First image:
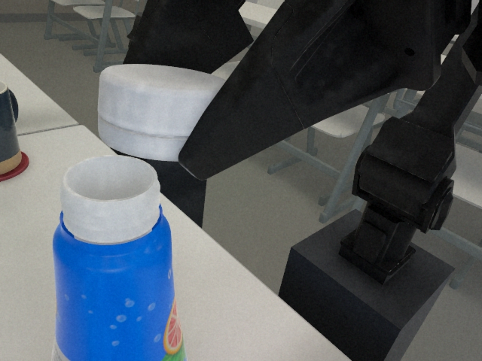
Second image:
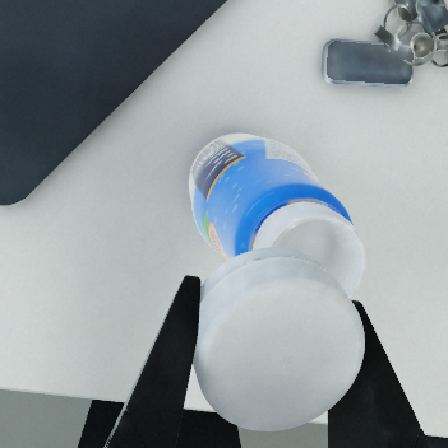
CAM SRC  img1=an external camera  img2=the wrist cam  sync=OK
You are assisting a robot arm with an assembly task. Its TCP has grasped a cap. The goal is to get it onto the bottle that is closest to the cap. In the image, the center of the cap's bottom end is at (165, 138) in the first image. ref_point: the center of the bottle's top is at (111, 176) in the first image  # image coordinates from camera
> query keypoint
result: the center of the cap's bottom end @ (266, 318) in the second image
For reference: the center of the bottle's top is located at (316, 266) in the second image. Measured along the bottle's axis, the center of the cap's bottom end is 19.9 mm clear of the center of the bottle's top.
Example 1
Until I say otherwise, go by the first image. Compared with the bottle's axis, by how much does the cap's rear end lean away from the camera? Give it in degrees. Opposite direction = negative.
7
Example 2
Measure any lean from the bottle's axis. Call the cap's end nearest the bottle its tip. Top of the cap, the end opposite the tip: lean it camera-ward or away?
Camera-ward
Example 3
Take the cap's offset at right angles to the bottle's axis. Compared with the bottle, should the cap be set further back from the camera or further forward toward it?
Further back
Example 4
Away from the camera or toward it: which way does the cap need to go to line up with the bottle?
away
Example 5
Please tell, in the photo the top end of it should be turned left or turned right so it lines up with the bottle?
left
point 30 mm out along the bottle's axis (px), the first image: (106, 96)
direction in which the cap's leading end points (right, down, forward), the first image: [-0.14, 0.90, 0.41]
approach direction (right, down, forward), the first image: [-0.13, 0.84, 0.52]
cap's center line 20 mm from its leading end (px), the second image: (286, 361)
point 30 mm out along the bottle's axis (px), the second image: (347, 300)
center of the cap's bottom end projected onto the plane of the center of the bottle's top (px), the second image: (255, 292)
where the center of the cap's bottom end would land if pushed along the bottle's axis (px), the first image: (164, 189)
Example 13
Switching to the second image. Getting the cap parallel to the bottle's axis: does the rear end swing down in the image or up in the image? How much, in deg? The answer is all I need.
up, 6 deg
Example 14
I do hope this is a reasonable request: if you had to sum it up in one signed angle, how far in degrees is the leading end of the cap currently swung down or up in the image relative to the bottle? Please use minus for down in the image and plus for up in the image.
+6°
